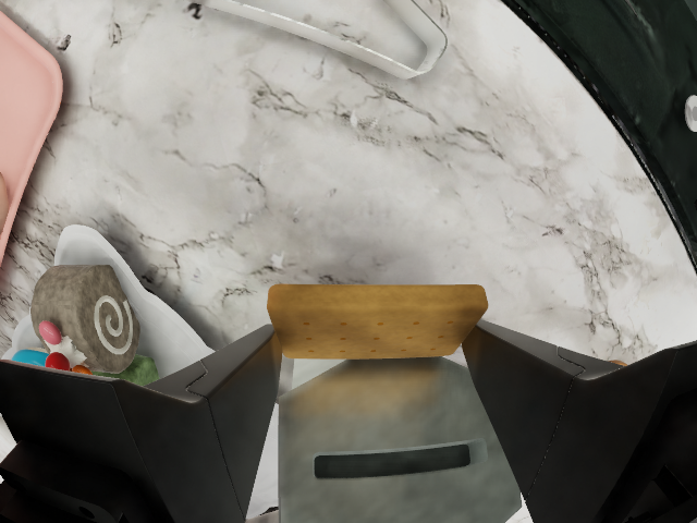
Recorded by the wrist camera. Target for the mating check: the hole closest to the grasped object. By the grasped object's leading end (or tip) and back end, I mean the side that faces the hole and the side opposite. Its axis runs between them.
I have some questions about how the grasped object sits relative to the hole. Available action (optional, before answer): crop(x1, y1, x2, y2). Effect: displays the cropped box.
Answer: crop(180, 113, 590, 523)
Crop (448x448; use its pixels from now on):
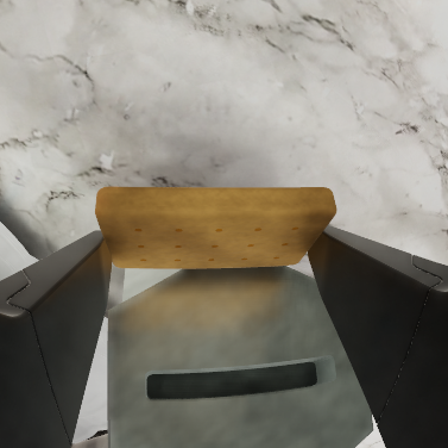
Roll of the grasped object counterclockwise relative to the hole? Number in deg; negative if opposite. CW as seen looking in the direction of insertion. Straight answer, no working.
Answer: -1
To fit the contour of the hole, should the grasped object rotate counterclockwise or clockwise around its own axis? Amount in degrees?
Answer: Counterclockwise, 1°
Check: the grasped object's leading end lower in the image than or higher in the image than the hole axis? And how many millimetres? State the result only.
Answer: Higher, 37.0 mm
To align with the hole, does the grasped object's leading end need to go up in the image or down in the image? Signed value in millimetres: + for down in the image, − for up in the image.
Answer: 37.0
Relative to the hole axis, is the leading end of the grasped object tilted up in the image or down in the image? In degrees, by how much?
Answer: Down, 1°
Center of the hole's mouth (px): [245, 380]
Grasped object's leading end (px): [207, 258]
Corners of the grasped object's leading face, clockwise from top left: [116, 247], [293, 245], [296, 266], [114, 269]
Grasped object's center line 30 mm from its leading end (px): [222, 212]
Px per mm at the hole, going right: 3.3
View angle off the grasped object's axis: 23°
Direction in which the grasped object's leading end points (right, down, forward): [-0.06, 0.58, 0.81]
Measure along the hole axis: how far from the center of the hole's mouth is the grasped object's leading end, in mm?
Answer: Can't tell exactly when looking along the axis: roughly 1 to 15 mm. A side view would help.
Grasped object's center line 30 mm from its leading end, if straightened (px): [221, 214]
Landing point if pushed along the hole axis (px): [205, 267]
